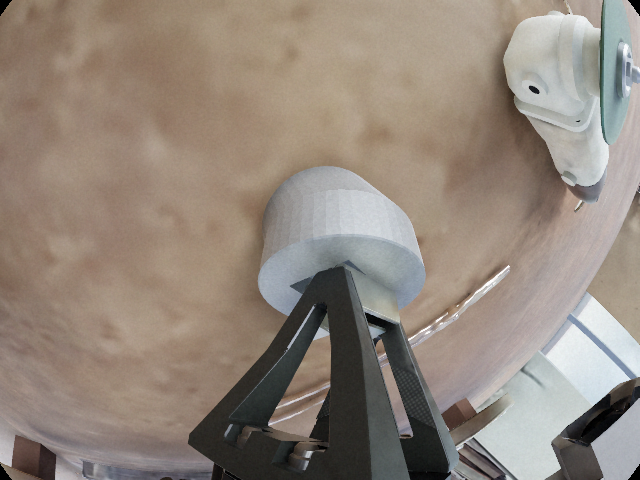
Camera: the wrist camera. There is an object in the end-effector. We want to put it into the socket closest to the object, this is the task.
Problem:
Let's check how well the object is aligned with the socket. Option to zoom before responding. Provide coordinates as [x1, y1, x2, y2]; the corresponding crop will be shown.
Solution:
[260, 180, 470, 390]
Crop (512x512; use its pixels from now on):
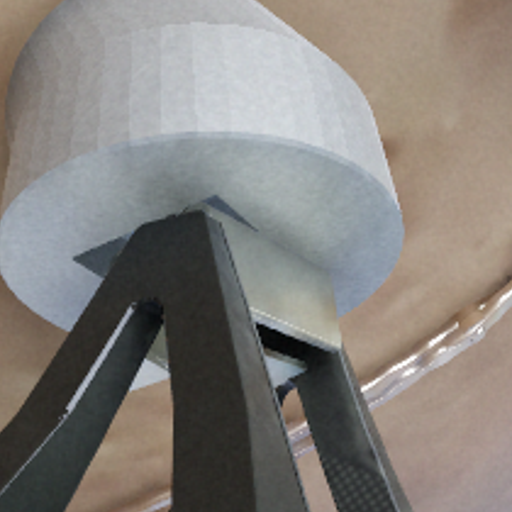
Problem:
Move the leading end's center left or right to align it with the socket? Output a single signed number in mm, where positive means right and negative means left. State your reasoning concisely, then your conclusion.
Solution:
Leading end at (220, 260), socket at (200, 273)
Gap along the axis ≈ 0.7 mm
Pushed straight in, it lands at (220, 257)
Its miss has a component of 20.3 px right
Scale that way ≈ 5.42 px/mm
Offset = 20.3 / 5.42 = 3.7 mm
=> -3.7
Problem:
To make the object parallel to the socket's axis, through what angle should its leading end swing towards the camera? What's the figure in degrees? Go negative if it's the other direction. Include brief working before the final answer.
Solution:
Leading end at (220, 260)
10 mm back along its center line: (223, 309)
If it were straight, that would be at (223, 309)
The difference has a component of 0.4 px away from the camera
At about 2.65 px/mm, that's 0.4 / 2.65 = 0.2 mm
Its back end leans asin(0.2 / 10) = 1° that way, so its leading end points towards the camera
=> -1
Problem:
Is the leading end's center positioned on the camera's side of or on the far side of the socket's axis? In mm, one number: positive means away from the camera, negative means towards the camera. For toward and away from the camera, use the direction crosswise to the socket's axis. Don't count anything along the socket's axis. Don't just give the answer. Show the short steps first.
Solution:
Leading end at (220, 260), socket at (200, 273)
Gap along the axis ≈ 0.7 mm
Pushed straight in, it lands at (220, 257)
Its miss has a component of 15.4 px towards the camera
Scale that way ≈ 2.8 px/mm
Offset = 15.4 / 2.8 = 5.5 mm
=> -5.5
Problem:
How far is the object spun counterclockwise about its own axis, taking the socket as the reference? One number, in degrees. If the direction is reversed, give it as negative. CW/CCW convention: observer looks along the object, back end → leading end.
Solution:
+11
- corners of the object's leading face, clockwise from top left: (108, 255), (205, 195), (326, 263), (231, 309)
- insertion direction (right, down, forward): [0.01, -0.75, 0.67]
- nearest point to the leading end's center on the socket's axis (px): (200, 276)
